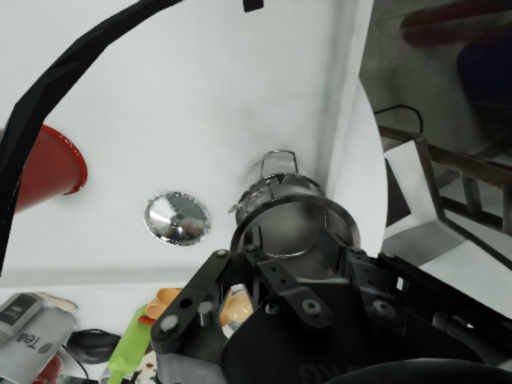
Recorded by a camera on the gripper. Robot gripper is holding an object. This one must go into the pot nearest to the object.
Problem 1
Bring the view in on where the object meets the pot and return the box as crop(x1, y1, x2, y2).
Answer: crop(220, 170, 380, 330)
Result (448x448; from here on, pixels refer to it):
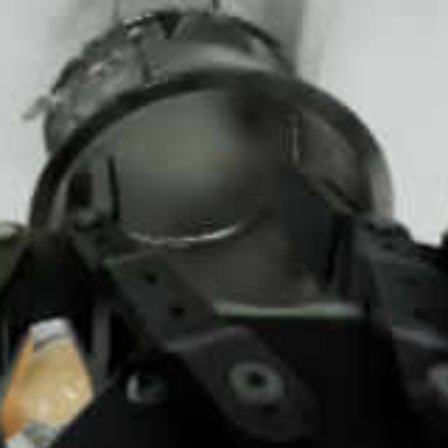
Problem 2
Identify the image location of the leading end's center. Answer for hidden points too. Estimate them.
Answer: [183, 151]
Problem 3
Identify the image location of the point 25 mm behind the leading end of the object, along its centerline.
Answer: [196, 193]
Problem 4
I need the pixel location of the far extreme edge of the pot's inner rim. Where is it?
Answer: [201, 224]
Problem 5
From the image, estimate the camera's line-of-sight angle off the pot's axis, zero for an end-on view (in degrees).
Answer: 35
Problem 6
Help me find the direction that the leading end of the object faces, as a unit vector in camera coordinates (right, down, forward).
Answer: [-0.02, -0.37, 0.93]
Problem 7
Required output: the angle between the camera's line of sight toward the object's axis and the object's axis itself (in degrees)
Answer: 33
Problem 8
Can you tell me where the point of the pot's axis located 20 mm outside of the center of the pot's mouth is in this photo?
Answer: [185, 169]
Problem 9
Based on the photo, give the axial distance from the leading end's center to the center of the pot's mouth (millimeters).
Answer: 4.4
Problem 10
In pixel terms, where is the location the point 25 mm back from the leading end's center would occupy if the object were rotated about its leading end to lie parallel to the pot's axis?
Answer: [196, 198]
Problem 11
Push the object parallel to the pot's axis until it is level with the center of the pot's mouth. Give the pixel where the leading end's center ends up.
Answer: [181, 143]
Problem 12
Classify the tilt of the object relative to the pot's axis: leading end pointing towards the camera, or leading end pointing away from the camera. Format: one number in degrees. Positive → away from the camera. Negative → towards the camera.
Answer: 4
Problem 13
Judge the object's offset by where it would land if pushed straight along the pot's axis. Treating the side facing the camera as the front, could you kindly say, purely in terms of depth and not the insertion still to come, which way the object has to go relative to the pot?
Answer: Toward the front
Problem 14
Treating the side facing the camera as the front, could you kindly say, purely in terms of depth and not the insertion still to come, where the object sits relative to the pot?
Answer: Behind it
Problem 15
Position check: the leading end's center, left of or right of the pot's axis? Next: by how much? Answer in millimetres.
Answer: 0.7 mm right
